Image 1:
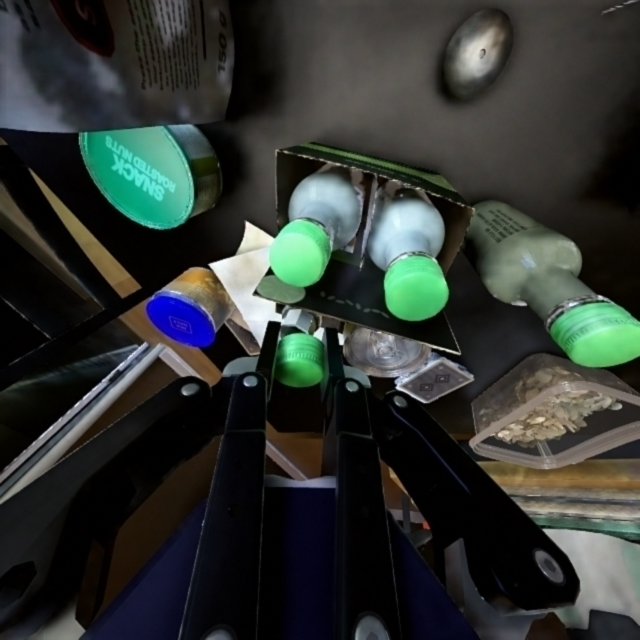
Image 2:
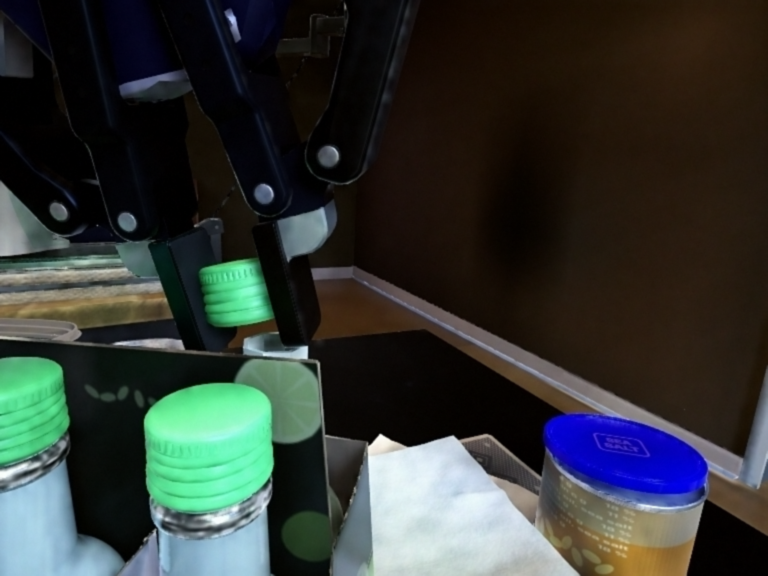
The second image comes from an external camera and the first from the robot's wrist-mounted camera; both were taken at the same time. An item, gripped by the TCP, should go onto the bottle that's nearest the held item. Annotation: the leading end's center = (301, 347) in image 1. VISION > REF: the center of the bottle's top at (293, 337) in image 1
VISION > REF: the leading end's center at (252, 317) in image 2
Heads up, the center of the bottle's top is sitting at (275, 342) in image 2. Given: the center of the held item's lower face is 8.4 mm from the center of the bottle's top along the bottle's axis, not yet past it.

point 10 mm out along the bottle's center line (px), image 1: (288, 349)
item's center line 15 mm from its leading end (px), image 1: (299, 371)
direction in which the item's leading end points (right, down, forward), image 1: [-0.01, -0.71, 0.71]
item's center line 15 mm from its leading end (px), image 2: (243, 269)
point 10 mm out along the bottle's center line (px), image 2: (275, 311)
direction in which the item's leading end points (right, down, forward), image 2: [0.15, 0.98, 0.14]
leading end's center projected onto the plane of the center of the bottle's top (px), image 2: (252, 343)
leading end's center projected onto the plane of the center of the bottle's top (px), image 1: (304, 336)
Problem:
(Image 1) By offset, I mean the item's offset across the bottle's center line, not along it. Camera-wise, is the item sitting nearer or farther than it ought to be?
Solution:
nearer
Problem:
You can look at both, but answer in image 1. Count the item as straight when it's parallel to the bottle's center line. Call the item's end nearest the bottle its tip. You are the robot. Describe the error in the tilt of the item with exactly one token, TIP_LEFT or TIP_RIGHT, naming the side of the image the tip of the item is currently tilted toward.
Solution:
TIP_LEFT
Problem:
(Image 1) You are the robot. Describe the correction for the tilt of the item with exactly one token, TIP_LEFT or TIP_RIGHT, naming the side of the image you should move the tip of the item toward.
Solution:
TIP_RIGHT
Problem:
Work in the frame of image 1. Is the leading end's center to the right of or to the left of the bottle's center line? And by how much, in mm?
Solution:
right, 5.7 mm
